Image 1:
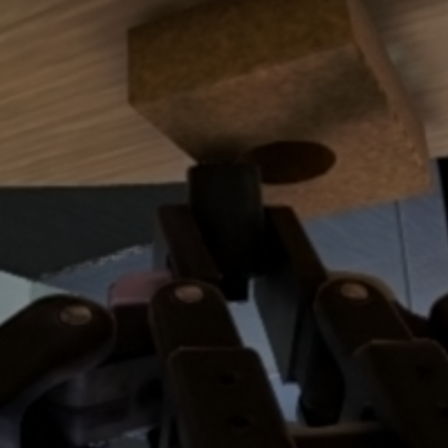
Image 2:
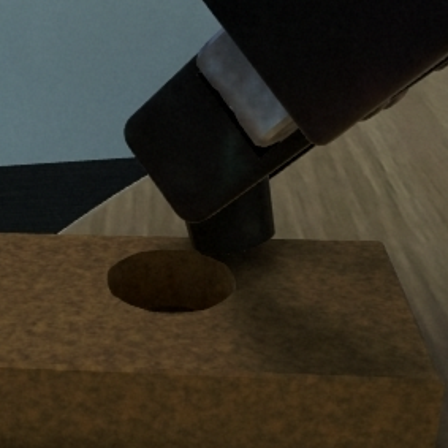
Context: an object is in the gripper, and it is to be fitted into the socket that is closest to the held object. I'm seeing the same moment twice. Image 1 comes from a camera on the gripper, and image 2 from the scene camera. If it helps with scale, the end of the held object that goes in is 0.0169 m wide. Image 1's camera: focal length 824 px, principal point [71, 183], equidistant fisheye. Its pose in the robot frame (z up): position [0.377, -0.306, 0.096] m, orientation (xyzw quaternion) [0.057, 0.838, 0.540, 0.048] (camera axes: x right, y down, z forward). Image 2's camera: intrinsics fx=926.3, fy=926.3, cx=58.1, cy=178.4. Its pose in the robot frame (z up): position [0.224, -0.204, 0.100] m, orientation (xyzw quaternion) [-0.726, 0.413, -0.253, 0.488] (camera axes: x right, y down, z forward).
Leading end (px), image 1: [223, 168]
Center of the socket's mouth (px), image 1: [285, 164]
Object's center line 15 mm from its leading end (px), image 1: [224, 238]
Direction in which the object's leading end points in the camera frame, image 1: [0.01, -0.99, 0.17]
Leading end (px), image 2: [233, 238]
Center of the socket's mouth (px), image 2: [170, 279]
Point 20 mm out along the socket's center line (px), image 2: [172, 175]
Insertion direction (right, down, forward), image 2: [0.04, 0.92, 0.40]
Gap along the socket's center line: 3.1 mm
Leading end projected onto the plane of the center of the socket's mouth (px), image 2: [232, 253]
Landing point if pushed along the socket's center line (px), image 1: [222, 154]
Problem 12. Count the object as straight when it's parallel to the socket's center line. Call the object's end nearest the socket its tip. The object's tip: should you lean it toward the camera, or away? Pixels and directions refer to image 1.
away
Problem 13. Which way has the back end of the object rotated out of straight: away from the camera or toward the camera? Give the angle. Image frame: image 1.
Away from the camera, 14°
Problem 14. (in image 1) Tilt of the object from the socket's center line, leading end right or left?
Right
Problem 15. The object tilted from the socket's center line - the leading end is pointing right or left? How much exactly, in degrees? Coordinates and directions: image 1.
3 deg right
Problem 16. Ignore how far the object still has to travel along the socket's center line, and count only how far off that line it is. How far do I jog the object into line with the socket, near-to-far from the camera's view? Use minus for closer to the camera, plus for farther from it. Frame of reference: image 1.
+7.2 mm
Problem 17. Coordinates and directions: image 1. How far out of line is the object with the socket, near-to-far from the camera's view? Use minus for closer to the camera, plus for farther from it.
-7.2 mm
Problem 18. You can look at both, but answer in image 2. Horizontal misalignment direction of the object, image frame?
right
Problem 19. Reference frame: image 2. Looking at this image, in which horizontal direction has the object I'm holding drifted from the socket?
To the right.
